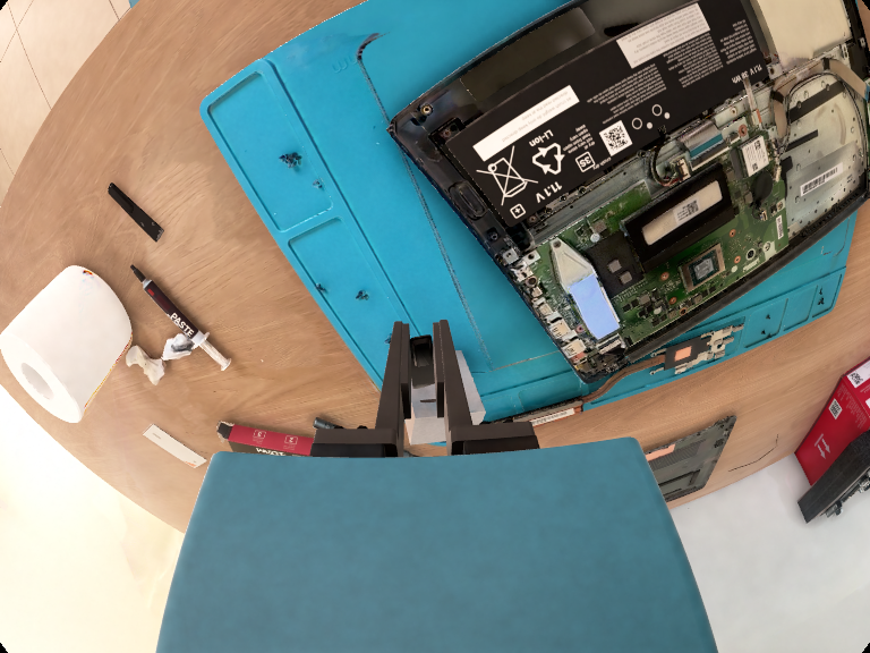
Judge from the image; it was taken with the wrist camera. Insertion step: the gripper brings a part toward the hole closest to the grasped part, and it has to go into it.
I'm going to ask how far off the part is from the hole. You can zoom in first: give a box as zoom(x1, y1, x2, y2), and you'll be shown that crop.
zoom(360, 310, 480, 430)
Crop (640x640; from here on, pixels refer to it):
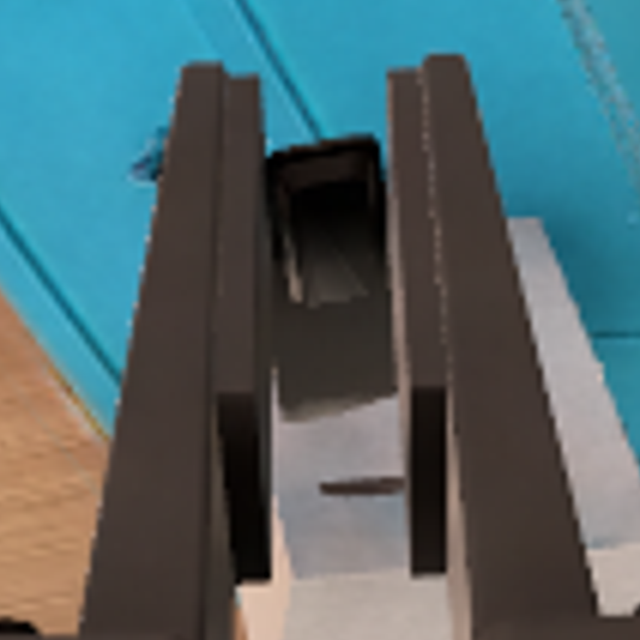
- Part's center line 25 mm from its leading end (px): [337, 320]
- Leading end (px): [343, 409]
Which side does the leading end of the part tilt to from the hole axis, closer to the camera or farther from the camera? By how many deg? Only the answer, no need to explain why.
22° farther
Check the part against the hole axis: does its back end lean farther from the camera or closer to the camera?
Closer
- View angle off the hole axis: 40°
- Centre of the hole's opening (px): [384, 486]
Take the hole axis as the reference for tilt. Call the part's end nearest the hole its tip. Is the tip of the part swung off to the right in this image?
Yes.
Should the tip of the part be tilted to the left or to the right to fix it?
The tip should be tilted to the left.
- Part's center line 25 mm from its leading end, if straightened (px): [373, 252]
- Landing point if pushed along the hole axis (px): [329, 485]
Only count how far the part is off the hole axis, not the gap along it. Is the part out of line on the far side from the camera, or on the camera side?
On the camera side, 1.6 mm.
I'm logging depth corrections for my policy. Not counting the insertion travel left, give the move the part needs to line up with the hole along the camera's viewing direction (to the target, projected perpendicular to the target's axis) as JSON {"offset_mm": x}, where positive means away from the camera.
{"offset_mm": 1.6}
